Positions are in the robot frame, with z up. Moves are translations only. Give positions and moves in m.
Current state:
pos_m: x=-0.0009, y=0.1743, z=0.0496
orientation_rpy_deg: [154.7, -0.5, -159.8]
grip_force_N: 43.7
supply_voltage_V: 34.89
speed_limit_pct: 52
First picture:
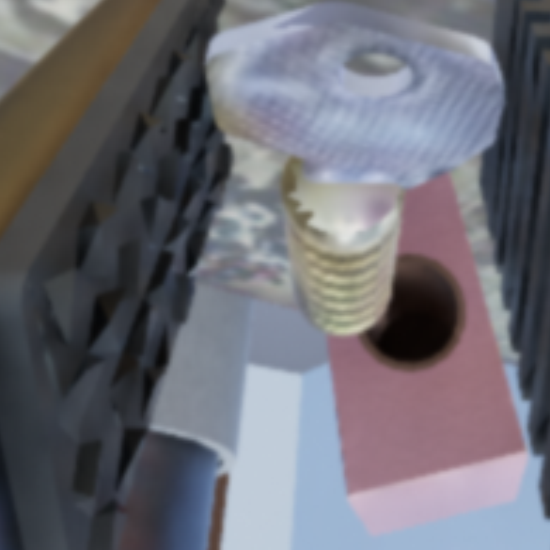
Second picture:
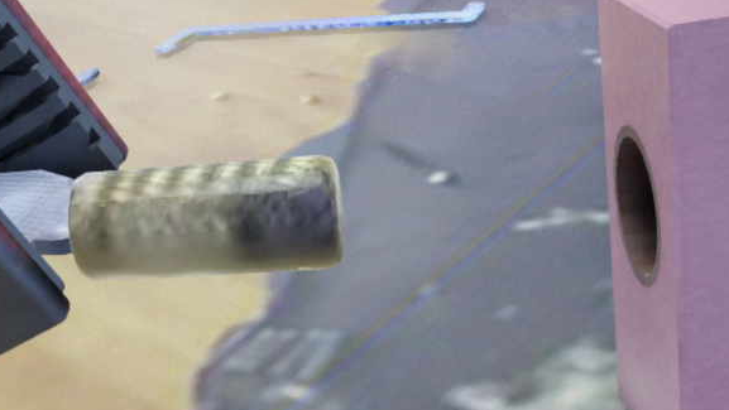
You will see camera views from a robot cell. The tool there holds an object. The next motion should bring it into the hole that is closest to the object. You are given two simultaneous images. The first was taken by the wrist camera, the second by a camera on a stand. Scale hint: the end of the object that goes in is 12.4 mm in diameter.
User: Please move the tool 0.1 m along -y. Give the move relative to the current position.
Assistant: x=0.0000, y=-0.1000, z=0.0000
